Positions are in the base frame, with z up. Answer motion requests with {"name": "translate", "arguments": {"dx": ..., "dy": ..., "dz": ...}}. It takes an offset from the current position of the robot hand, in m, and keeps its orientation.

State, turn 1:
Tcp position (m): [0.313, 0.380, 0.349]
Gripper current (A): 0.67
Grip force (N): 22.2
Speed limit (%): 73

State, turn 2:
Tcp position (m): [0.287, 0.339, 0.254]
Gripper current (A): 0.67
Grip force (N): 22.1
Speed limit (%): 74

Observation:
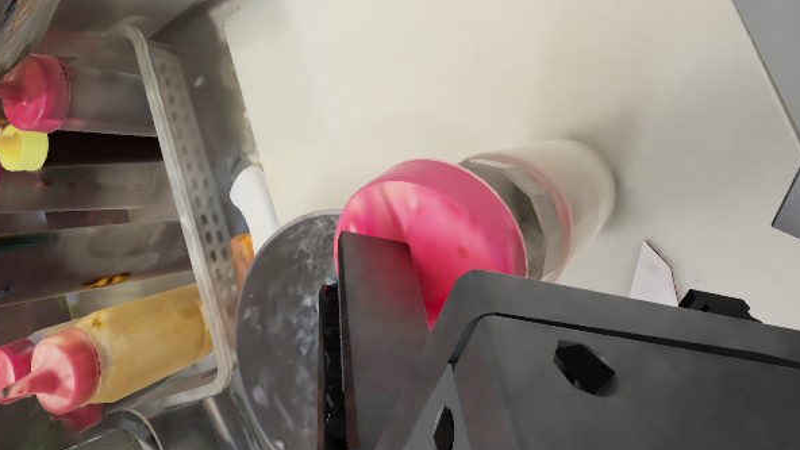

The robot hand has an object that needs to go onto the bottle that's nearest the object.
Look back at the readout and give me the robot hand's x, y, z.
[0.287, 0.339, 0.254]

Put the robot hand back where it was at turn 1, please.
{"name": "translate", "arguments": {"dx": 0.026, "dy": 0.041, "dz": 0.095}}

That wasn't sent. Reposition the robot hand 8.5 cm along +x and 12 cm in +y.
{"name": "translate", "arguments": {"dx": 0.085, "dy": 0.120, "dz": 0.000}}
